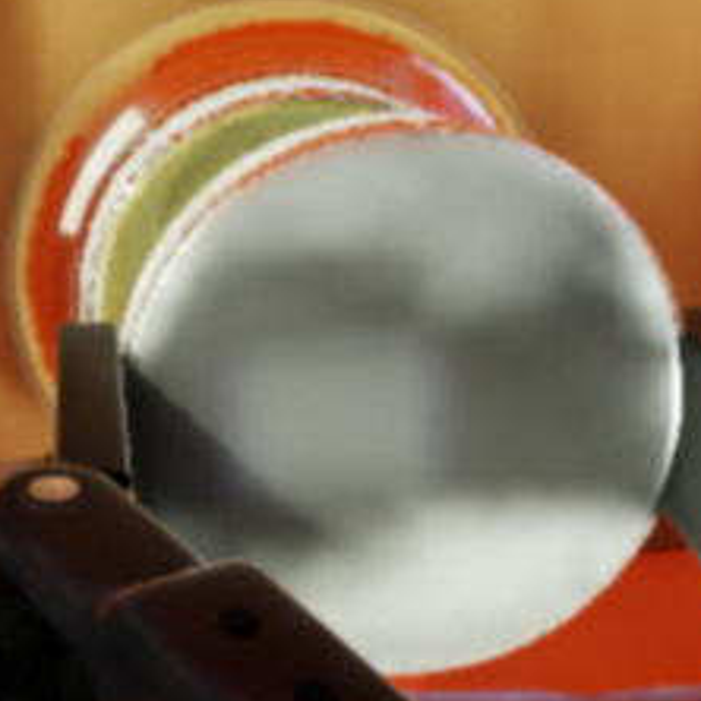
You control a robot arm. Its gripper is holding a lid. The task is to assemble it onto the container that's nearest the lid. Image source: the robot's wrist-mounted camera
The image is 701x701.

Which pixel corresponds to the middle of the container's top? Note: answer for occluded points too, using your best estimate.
[305, 311]
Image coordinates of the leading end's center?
[383, 382]
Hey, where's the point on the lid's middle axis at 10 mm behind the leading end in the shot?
[400, 402]
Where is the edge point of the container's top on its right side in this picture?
[528, 312]
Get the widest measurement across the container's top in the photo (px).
445
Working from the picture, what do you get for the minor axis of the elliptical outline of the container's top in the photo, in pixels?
425
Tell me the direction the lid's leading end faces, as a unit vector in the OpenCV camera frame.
[0.01, -0.19, 0.98]
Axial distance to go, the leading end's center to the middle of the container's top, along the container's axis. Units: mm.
Can't tell exactly from nearly end-on: about 7 to 27 mm. A side view would help.
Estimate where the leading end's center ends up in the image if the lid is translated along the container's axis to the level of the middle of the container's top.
[354, 342]
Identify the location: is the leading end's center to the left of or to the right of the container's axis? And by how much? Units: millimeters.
7 mm right
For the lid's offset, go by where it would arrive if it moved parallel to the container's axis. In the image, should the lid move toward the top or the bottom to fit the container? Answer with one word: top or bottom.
top
